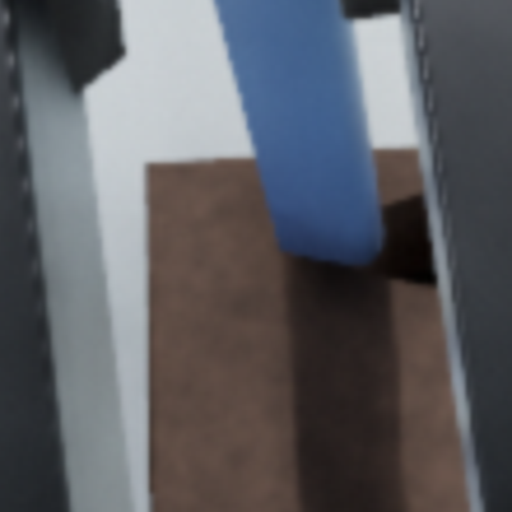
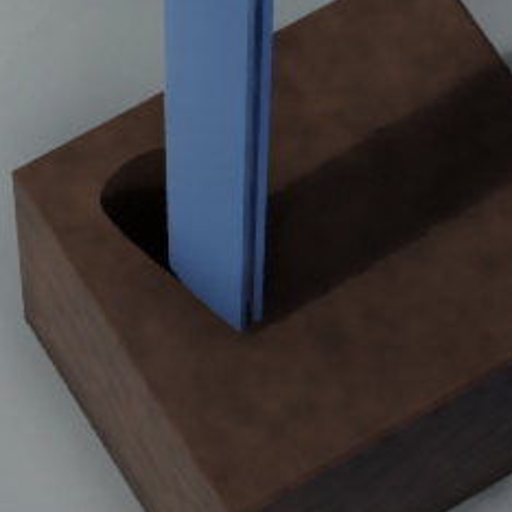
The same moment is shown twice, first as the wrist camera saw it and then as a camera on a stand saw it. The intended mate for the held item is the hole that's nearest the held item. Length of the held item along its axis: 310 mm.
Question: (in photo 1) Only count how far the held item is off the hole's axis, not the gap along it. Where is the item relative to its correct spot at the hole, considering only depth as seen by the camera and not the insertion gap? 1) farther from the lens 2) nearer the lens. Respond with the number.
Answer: 1
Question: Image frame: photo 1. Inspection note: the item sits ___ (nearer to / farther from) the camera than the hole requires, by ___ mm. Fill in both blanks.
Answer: Farther from, 1.7 mm
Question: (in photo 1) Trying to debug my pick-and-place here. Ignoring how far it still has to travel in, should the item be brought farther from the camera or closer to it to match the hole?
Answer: Closer
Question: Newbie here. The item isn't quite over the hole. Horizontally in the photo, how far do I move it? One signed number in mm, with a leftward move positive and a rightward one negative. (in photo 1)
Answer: -8.9 mm
